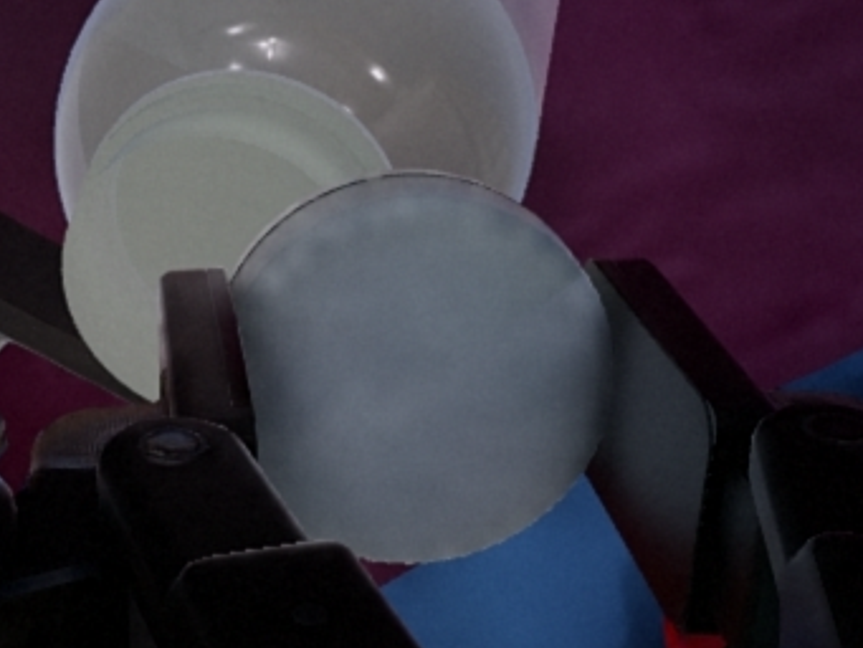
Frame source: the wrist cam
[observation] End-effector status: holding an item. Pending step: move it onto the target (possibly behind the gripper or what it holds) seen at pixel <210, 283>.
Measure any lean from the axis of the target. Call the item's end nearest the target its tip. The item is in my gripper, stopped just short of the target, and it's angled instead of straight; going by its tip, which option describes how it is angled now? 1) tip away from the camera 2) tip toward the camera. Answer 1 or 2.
1
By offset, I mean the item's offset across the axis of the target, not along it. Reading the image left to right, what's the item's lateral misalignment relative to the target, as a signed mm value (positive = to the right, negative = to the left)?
+21.5 mm
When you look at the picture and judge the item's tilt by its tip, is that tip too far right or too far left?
The tip is too far left.
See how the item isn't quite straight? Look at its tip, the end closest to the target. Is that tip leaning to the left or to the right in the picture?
Left
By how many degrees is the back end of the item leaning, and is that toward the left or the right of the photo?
11°, toward the right.
